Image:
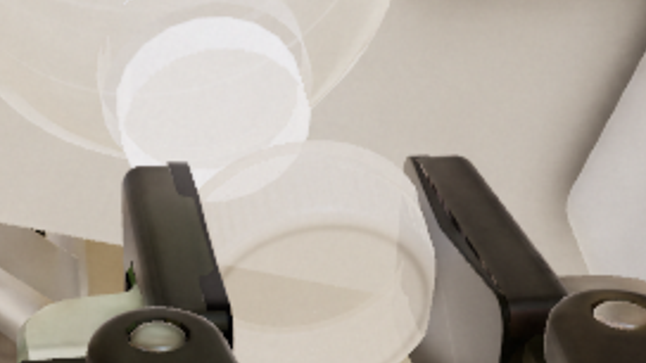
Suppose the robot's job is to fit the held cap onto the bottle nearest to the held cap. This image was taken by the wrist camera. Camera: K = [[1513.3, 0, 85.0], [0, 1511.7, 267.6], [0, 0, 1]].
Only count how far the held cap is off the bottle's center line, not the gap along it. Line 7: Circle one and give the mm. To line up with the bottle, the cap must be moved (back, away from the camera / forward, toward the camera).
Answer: Forward, toward the camera, 6 mm

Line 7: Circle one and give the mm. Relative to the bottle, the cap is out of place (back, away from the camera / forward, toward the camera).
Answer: Back, away from the camera, 6 mm

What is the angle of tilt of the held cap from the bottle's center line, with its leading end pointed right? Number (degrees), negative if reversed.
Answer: 1
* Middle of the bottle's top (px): [216, 128]
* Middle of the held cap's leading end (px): [297, 242]
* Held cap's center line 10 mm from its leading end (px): [313, 303]
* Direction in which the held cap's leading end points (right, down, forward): [-0.06, -0.65, 0.75]
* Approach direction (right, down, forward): [-0.08, -0.65, 0.76]
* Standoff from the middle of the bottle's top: 15 mm
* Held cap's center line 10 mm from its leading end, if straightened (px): [314, 302]
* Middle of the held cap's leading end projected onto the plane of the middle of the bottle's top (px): [273, 159]
